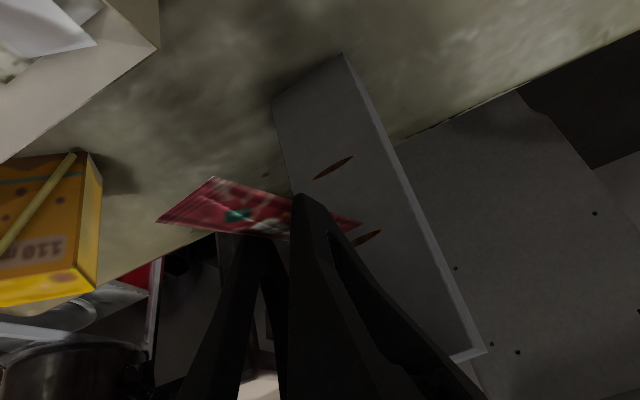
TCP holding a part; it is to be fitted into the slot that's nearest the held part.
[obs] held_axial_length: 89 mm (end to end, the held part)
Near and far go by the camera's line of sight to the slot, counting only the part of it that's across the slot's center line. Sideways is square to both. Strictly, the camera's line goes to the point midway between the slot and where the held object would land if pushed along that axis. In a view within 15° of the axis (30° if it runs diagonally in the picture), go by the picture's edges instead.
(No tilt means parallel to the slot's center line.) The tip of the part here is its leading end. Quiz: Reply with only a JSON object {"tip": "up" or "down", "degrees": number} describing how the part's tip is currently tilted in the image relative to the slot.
{"tip": "up", "degrees": 9}
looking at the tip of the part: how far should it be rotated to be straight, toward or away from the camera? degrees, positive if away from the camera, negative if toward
-6°
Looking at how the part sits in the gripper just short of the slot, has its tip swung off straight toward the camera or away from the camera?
Its tip has swung 6° away from the camera.
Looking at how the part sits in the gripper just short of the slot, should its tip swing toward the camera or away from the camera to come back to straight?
Its tip should swing 6° toward the camera.
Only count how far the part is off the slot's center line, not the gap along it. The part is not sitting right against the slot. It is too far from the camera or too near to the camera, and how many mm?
Too far from the camera, by 2.5 mm.
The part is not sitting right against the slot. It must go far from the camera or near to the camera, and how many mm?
Near to the camera, by 2.5 mm.
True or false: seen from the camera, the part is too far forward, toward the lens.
False
